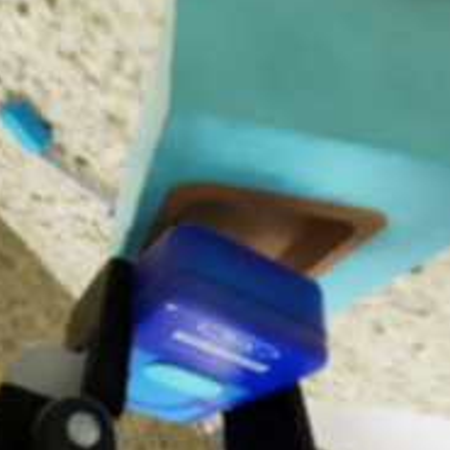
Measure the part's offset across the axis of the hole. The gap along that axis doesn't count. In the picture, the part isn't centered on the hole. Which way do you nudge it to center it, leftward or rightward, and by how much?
Rightward, 11 mm

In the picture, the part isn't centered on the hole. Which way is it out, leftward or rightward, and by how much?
Leftward, 11 mm

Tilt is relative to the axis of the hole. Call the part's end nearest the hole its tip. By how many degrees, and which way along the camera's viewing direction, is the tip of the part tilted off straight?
12° away from the camera

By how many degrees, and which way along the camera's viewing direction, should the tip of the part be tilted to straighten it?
12° toward the camera

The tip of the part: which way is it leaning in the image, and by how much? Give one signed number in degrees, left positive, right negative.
-4°

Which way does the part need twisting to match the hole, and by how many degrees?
Counterclockwise, 17°

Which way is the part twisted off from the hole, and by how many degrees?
Clockwise, 17°
